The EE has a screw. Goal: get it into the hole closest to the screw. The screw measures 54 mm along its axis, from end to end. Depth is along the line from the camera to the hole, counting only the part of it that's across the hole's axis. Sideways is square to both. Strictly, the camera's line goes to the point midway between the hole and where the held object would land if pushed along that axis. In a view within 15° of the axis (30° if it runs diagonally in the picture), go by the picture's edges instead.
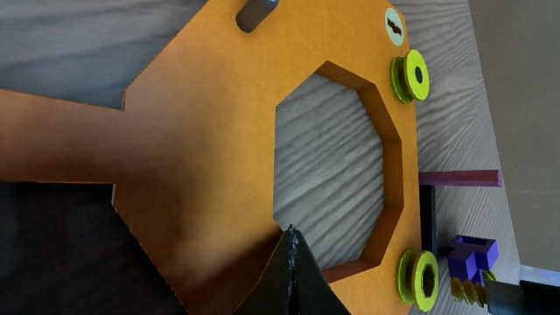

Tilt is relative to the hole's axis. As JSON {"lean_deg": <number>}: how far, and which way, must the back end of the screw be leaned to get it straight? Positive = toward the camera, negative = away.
{"lean_deg": 11}
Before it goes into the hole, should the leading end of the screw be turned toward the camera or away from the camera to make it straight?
away
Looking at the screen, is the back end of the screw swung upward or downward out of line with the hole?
upward
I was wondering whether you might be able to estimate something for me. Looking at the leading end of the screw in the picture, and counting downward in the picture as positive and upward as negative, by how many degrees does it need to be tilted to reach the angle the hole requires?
-5°
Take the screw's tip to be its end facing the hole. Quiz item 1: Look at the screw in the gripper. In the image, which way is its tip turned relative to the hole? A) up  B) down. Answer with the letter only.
B
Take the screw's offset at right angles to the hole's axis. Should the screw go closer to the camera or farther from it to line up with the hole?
Farther
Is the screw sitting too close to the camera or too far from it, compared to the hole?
Too close
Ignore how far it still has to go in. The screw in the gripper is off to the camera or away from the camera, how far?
To the camera, 4 mm.
